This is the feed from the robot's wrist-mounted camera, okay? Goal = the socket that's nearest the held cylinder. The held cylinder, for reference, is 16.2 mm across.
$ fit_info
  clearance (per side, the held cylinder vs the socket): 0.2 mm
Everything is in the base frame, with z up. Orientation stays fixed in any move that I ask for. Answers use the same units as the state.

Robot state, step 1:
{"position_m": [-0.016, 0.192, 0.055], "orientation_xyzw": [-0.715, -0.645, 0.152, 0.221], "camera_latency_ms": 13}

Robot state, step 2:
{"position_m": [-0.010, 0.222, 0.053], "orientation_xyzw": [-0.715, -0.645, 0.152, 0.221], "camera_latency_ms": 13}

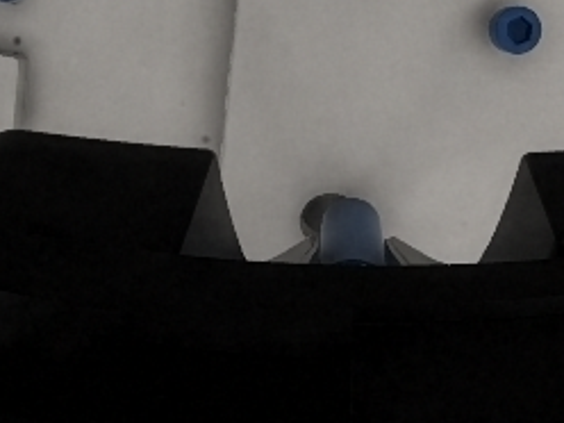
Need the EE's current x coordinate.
-0.010 m
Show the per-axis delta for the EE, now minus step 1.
[0.006, 0.030, -0.002]
